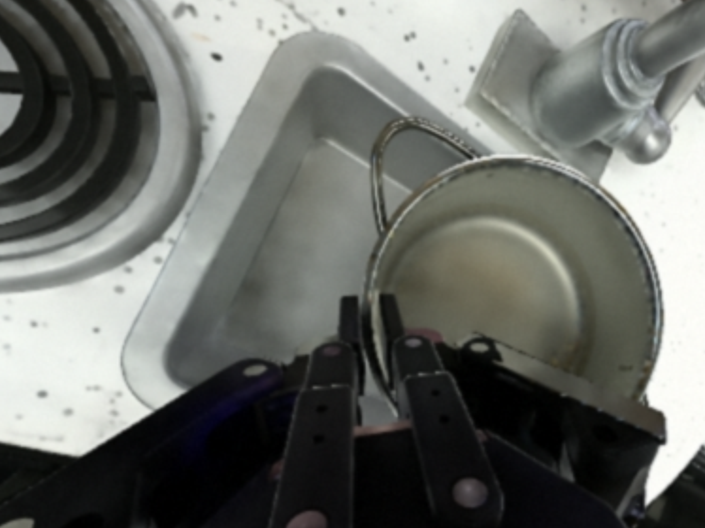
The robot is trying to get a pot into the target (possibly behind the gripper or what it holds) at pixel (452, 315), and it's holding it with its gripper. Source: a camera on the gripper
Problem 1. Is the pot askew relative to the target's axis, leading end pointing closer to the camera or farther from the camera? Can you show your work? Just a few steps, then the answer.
Leading end at (485, 318)
50 mm back along its center line: (518, 315)
If it were straight, that would be at (538, 332)
The difference has a component of 21.9 px closer to the camera
At about 1.89 px/mm, that's 21.9 / 1.89 = 11.6 mm
Its back end leans asin(11.6 / 50) = 13° that way, so its leading end points farther from the camera
Final answer: farther
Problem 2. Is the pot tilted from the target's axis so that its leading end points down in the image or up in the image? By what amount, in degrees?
5° down
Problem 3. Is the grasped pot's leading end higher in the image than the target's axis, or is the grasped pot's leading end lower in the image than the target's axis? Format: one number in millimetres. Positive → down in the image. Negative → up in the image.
-3.4
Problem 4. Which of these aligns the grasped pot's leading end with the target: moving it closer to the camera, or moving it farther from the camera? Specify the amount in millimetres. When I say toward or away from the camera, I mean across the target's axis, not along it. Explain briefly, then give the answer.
Leading end at (485, 318), target at (452, 315)
Gap along the axis ≈ 13.4 mm
Pushed straight in, it lands at (475, 315)
Its miss has a component of 21.4 px farther from the camera
Scale that way ≈ 1.56 px/mm
Offset = 21.4 / 1.56 = 13.7 mm
Final answer: 13.7 mm closer
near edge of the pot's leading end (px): (391, 294)
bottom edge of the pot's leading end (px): (462, 411)
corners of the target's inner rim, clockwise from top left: (318, 53), (628, 278), (540, 484), (154, 378)
